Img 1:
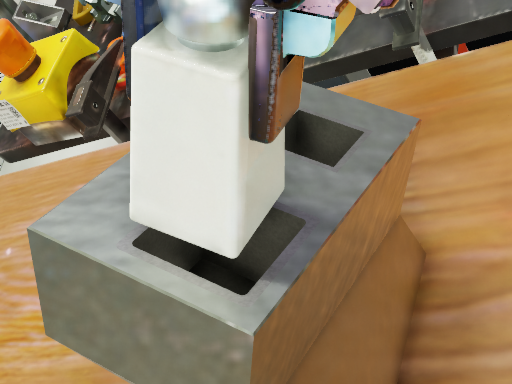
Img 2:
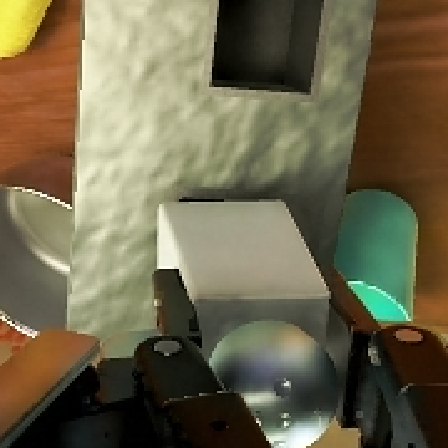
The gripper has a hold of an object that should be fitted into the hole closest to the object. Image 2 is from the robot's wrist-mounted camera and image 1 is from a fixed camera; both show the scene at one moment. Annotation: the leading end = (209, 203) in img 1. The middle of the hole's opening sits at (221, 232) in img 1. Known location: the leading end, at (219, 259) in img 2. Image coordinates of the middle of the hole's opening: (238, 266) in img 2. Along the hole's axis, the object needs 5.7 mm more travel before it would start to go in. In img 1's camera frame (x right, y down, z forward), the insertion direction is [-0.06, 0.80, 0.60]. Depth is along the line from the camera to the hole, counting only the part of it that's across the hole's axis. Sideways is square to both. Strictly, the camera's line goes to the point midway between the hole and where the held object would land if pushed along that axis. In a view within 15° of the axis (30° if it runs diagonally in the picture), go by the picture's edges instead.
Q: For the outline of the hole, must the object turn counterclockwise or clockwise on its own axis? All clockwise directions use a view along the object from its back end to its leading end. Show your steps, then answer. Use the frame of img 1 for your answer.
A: Across its leading end, its midline runs from (159, 185) to (262, 223)
Matched to the hole, that would run from (161, 182) to (259, 225)
So it's rolled about 5° counterclockwise
So: Clockwise
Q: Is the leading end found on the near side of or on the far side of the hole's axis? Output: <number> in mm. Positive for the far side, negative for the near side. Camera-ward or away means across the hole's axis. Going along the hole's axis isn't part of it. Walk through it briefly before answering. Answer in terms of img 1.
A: Img 1: leading end at (209, 203), hole at (221, 232)
Img 2: leading end at (219, 259), hole at (238, 266)
Let g be the gap along the axis, d the offset away from img 1's camera, and s the offset to the right in img 1
s ≈ -3.9 mm
In img 1 it looks 8.4 mm out along the axis: 0.76 g + 0.65 d + 0.01 s = 8.4
In img 2 it looks -3.9 mm out along the axis: 0.35 g - 0.94 d = -3.9
Solving: g = 5.7 mm, d = 6.3 mm
So: +6.3
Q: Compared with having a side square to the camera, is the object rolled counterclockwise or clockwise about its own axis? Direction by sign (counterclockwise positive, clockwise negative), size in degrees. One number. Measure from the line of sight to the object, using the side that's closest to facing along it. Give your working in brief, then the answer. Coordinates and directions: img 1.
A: Across its leading end, its midline runs from (159, 185) to (262, 223)
Square to the camera, that would run from (150, 203) to (267, 204)
So it's rolled about 28° clockwise
So: -28
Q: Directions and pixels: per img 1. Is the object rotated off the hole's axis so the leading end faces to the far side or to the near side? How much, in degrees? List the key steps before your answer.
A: Leading end at (209, 203)
50 mm back along its center line: (210, 57)
If it were straight, that would be at (212, 50)
The difference has a component of 6.9 px to the near side
At about 1.78 px/mm, that's 6.9 / 1.78 = 3.9 mm
Its back end leans asin(3.9 / 50) = 4° that way, so its leading end points to the far side
So: 4° to the far side
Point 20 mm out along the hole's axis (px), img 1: (223, 177)
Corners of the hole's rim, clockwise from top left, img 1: (129, 244), (202, 179), (308, 221), (244, 297)
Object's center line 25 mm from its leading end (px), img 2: (234, 297)
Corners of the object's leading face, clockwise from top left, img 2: (158, 201), (285, 199), (276, 313), (157, 316)
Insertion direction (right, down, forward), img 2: [-0.02, -0.31, 0.95]
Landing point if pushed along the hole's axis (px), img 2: (216, 253)
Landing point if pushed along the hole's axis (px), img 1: (209, 218)
